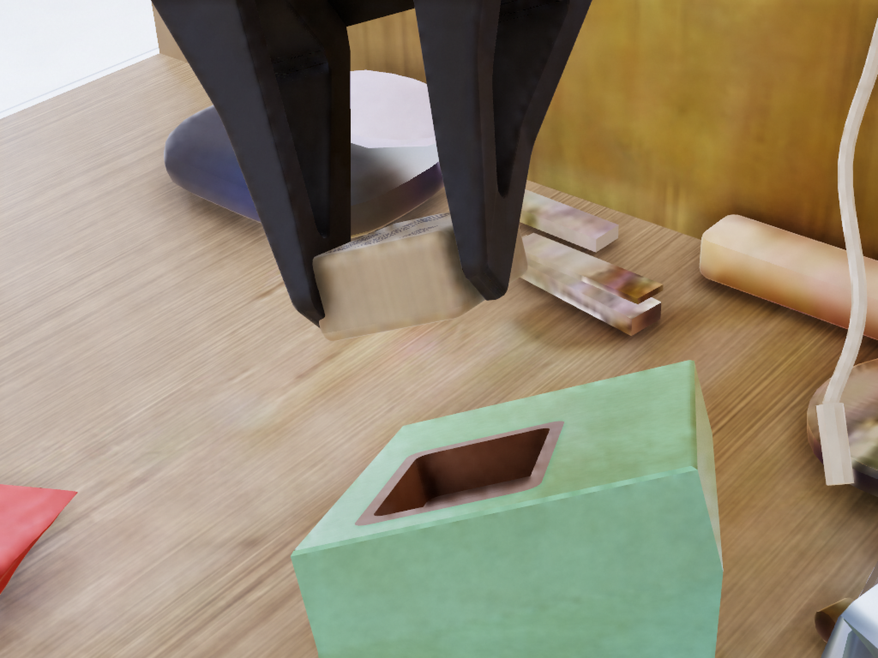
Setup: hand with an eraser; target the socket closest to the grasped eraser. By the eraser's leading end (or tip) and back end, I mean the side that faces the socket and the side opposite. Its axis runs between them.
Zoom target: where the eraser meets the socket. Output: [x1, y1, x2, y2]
[220, 90, 720, 590]
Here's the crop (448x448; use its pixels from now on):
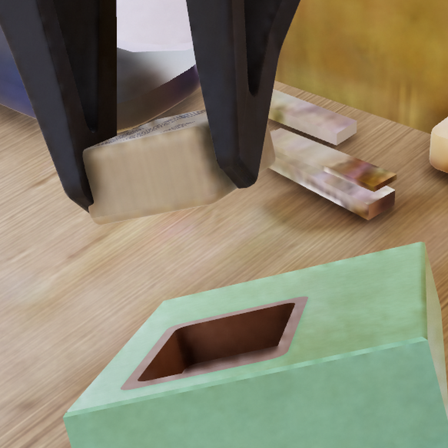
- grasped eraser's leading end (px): (190, 194)
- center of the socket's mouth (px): (221, 339)
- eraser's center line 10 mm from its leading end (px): (177, 142)
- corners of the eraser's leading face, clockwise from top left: (89, 229), (167, 185), (280, 162), (217, 204)
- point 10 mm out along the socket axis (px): (207, 289)
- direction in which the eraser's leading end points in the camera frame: [0.24, 0.96, 0.15]
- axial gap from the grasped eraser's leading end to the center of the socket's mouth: 28.5 mm
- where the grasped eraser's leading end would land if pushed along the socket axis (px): (229, 338)
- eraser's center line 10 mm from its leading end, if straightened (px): (176, 142)
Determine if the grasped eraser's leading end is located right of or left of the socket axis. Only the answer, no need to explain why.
right
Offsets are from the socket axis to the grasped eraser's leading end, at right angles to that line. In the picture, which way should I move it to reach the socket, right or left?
left
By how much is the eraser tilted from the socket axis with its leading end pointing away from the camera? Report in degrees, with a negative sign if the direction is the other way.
2
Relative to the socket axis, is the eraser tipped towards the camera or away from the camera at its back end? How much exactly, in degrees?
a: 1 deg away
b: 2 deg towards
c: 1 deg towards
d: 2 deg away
b
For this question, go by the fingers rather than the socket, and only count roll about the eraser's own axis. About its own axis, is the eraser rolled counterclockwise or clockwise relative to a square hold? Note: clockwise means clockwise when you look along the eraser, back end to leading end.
clockwise
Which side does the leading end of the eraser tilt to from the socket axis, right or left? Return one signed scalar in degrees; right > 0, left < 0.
-1
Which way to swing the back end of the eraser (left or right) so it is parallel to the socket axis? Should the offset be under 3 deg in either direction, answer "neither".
neither
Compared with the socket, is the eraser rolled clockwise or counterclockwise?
clockwise
